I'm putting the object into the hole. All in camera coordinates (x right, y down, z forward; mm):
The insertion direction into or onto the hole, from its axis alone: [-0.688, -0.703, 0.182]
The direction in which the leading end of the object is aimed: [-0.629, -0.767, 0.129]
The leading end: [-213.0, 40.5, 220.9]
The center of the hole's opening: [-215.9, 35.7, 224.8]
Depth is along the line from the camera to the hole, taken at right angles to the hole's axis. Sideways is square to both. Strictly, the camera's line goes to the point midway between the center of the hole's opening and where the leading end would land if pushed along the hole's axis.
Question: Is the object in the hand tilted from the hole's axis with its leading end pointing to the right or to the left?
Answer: right

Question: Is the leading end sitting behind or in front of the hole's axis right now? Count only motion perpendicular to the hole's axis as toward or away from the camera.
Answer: in front

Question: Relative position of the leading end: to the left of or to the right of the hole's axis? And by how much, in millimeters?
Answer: 2.8 mm left

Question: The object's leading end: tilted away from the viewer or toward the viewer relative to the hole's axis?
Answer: toward
